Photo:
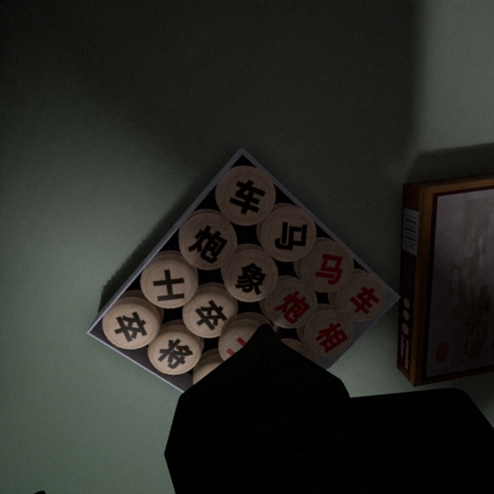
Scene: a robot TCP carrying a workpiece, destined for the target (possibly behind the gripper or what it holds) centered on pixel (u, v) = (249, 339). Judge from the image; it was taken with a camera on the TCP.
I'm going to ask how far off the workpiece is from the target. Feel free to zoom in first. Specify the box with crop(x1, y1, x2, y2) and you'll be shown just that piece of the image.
crop(190, 270, 300, 380)
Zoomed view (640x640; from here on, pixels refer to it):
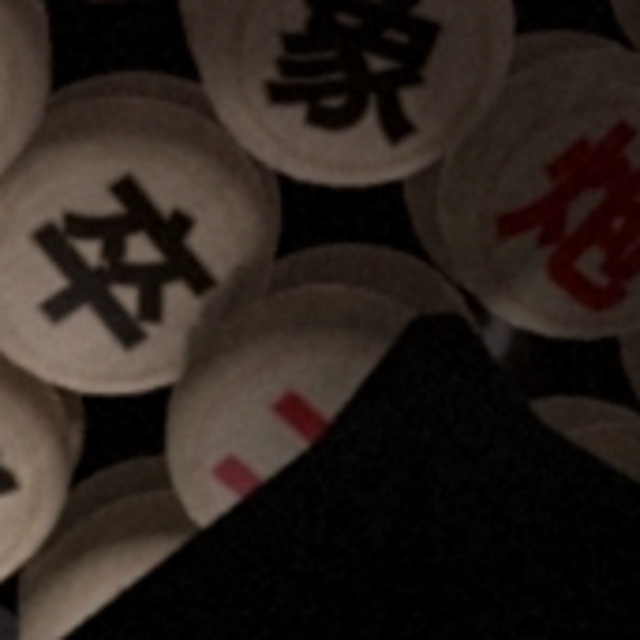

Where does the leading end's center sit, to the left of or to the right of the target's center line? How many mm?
2.4 mm left

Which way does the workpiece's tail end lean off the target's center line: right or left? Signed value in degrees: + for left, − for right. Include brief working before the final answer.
Leading end at (322, 406)
10 mm back along its center line: (327, 475)
If it were straight, that would be at (339, 473)
The difference has a component of 11.5 px left
At about 12.26 px/mm, that's 11.5 / 12.26 = 0.9 mm
Its tail end leans asin(0.9 / 10) = 5° that way, so its leading end points right
Final answer: 5

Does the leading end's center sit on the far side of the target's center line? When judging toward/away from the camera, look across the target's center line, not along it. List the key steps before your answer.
Leading end at (322, 406), target at (349, 401)
Gap along the axis ≈ 8.2 mm
Pushed straight on, it lands at (310, 357)
Its miss has a component of 53.4 px to the near side
Scale that way ≈ 9.57 px/mm
Offset = 53.4 / 9.57 = 5.6 mm
Final answer: no
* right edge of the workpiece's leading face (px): (465, 374)
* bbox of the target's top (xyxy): [213, 280, 482, 518]
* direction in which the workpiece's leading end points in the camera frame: [-0.05, -0.30, 0.95]
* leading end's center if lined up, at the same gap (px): (363, 452)
